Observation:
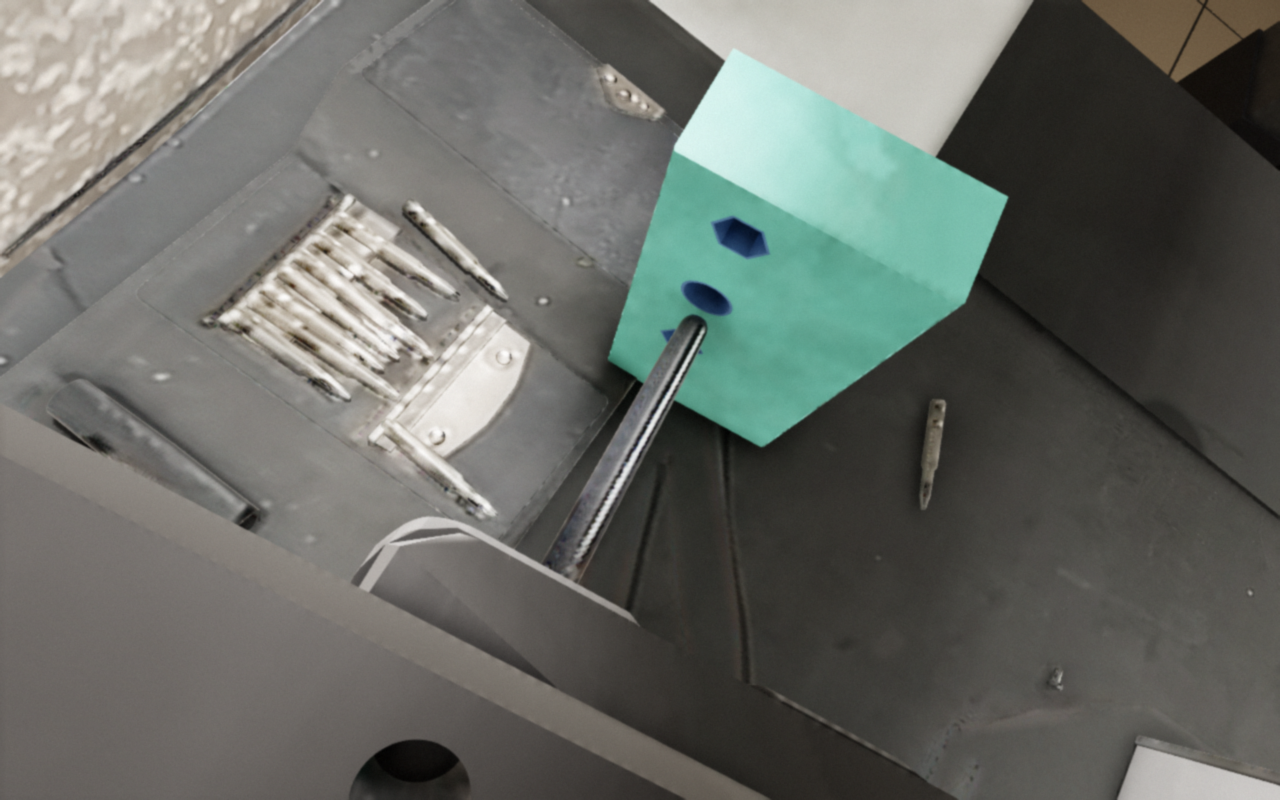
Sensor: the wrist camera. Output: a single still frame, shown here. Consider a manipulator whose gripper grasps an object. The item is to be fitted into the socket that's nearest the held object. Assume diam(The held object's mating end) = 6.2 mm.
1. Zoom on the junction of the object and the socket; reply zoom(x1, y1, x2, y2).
zoom(590, 190, 860, 460)
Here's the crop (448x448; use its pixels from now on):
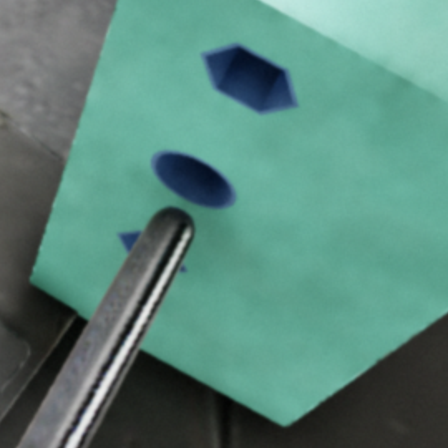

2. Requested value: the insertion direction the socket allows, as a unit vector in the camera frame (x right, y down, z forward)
[0.46, -0.84, 0.31]

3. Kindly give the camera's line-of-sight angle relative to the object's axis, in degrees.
68 degrees

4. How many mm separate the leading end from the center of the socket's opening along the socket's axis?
1.8 mm

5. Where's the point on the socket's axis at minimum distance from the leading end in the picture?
(185, 193)

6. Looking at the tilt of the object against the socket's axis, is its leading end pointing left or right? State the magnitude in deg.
0 degrees

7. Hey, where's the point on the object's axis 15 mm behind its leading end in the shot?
(119, 324)

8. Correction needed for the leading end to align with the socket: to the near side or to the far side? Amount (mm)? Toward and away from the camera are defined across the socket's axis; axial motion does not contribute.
near side, 4.1 mm

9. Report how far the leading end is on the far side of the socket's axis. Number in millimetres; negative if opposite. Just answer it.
4.1

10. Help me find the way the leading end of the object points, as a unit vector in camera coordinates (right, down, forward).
[0.47, -0.85, 0.25]

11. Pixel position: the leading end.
(182, 210)

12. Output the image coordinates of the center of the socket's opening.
(193, 180)

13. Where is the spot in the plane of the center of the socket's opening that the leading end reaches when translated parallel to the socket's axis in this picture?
(189, 197)

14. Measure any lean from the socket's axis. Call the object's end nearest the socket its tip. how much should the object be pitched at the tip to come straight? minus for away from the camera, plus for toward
-4°

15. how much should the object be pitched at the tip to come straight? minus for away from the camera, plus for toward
-4°
